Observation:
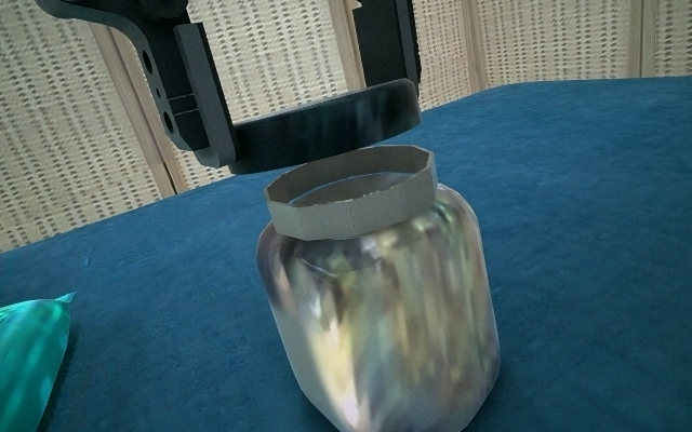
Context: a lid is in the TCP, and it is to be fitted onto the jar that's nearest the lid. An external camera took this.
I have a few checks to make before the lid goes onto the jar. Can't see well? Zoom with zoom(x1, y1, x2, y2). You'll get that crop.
zoom(180, 30, 500, 350)
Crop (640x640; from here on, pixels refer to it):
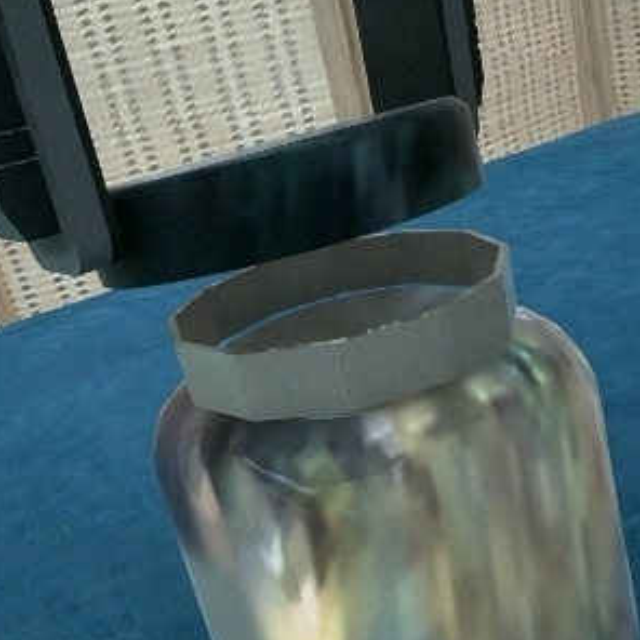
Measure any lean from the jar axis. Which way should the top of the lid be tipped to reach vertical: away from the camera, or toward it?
toward
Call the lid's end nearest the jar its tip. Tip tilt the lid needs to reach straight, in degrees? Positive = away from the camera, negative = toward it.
+5°
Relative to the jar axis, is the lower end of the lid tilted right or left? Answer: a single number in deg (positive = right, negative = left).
+2
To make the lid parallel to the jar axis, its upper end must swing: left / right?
Right
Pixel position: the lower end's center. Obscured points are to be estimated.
(290, 229)
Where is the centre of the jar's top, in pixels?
(334, 282)
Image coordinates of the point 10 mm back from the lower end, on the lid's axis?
(274, 171)
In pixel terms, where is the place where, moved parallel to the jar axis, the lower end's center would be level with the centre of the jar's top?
(305, 288)
